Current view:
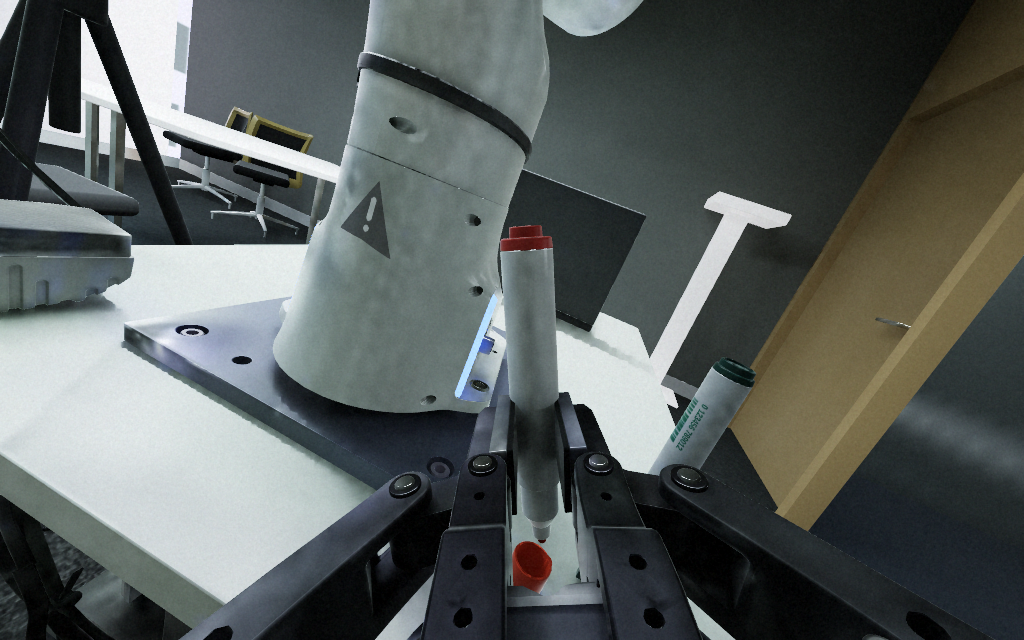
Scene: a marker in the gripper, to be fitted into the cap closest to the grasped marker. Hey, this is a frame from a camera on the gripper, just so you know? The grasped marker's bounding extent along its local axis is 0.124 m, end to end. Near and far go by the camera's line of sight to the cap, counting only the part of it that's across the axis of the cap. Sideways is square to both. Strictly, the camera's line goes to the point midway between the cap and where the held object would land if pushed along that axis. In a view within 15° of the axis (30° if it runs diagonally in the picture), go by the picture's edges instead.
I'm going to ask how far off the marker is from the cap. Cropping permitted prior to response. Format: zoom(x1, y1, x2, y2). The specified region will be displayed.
zoom(450, 450, 600, 600)
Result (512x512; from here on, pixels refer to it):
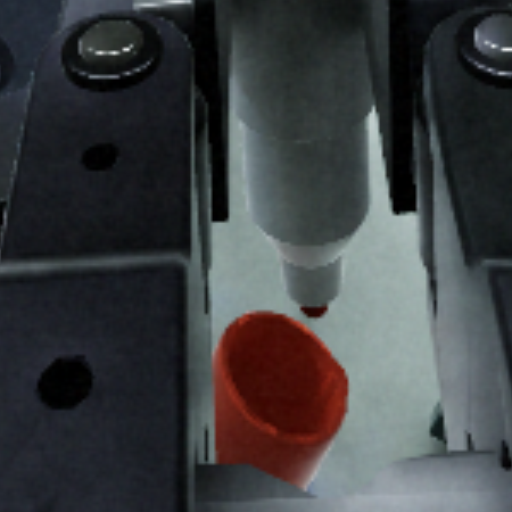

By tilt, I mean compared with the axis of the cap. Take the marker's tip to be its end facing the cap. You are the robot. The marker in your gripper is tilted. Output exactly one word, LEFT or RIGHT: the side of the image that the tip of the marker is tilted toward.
RIGHT

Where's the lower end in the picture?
(314, 312)

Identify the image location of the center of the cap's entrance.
(283, 374)

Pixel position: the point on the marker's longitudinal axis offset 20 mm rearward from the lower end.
(306, 167)

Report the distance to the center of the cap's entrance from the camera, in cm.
17.7 cm

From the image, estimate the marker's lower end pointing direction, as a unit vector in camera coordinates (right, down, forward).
[0.06, 0.97, 0.22]

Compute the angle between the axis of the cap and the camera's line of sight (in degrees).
44°

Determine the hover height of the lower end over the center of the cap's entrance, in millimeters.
10 mm

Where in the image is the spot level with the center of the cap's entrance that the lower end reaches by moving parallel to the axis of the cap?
(283, 373)
